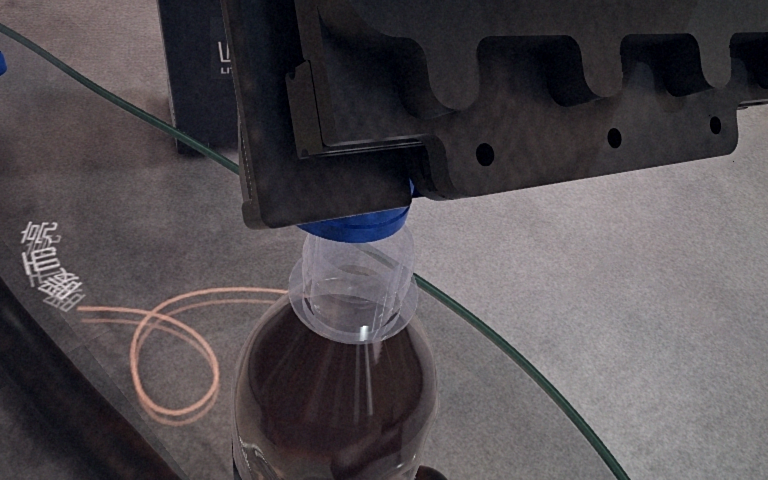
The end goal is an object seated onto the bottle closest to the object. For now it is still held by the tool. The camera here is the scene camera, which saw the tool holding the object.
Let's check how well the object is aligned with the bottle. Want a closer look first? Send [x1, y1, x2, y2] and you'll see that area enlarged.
[210, 110, 450, 350]
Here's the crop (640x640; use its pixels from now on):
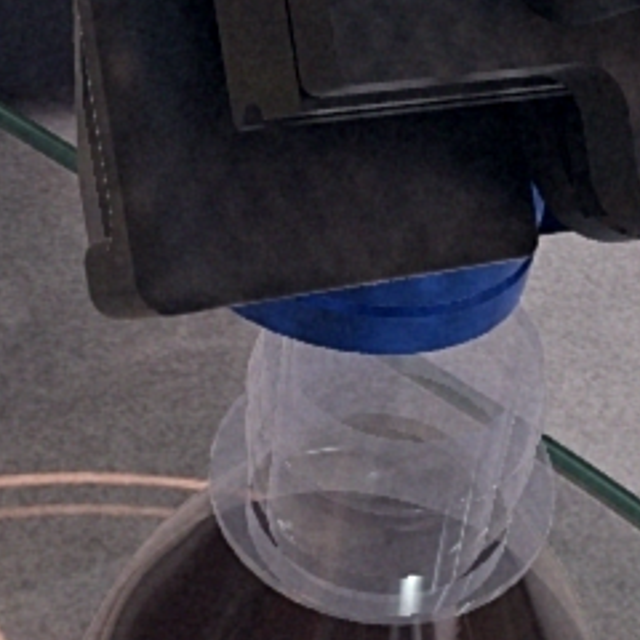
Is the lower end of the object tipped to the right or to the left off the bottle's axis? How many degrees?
3° left
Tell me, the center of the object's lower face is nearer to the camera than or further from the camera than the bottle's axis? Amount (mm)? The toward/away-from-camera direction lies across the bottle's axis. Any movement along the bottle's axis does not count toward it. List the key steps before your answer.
Lower end at [350, 239], bottle at [405, 348]
Gap along the axis ≈ 8.8 mm
Pushed straight on, it lands at [341, 311]
Its miss has a component of 26.9 px further from the camera
Scale that way ≈ 8.0 px/mm
Offset = 26.9 / 8.0 = 3.4 mm
So: 3.4 mm further
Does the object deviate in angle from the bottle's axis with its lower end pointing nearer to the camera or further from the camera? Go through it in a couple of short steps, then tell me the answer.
If it were straight, the object would be seen about 48° from end-on
It's seen about 55° from end-on
Its top leans 55 - 48 = 7° further from the camera, so its lower end points nearer to the camera
So: nearer
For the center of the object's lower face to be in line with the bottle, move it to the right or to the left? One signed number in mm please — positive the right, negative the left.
6.1
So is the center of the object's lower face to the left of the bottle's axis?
yes
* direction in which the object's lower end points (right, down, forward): [-0.20, 0.77, 0.60]
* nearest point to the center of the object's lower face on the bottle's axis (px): [417, 276]
